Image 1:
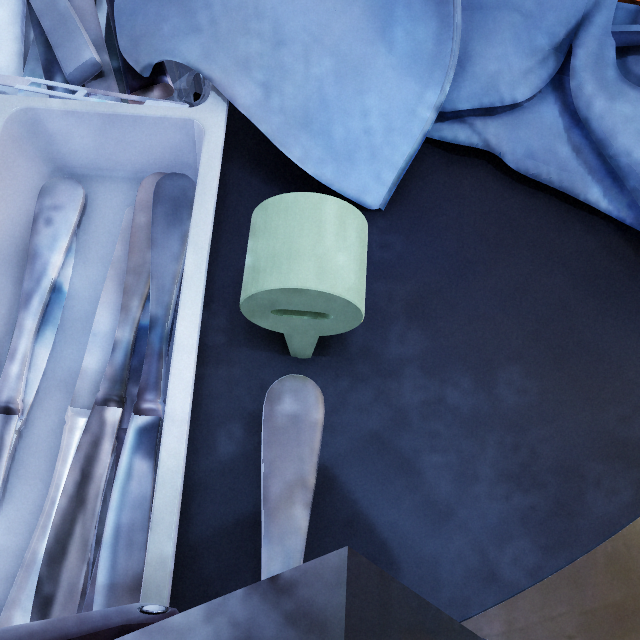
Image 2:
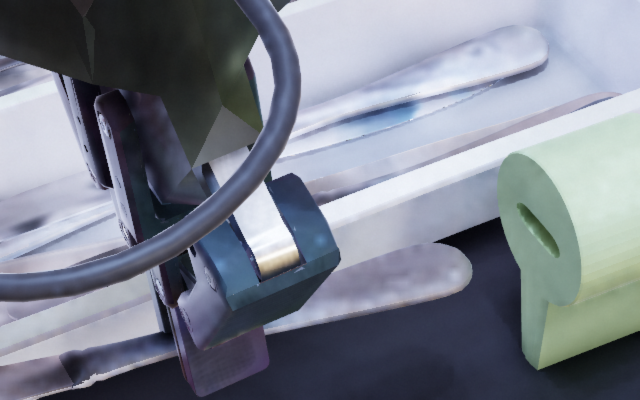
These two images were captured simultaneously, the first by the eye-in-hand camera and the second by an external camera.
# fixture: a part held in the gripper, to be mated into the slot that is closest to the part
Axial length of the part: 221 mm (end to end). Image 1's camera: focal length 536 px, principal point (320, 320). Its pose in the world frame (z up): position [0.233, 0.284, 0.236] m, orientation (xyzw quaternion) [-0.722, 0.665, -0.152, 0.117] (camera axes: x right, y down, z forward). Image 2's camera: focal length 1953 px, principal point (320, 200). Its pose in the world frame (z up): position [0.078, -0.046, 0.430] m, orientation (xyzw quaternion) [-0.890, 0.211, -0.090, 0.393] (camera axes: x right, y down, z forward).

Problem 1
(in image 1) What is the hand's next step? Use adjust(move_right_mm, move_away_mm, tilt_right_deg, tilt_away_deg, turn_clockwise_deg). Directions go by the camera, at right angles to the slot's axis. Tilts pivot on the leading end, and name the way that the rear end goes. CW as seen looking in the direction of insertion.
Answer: adjust(-0.1, -1.5, 0, 6, 0)
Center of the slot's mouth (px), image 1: (301, 314)
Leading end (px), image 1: (296, 375)
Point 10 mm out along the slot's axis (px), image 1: (299, 339)
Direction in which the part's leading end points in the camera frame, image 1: [0.05, -0.88, 0.47]
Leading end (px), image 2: (467, 259)
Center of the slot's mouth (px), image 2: (537, 230)
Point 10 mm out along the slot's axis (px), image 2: (507, 241)
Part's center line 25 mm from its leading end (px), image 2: (388, 281)
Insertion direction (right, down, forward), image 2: [0.89, -0.31, 0.33]
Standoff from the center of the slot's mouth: 22.8 mm
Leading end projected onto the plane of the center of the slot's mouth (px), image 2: (537, 234)
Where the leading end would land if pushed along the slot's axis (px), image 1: (301, 316)
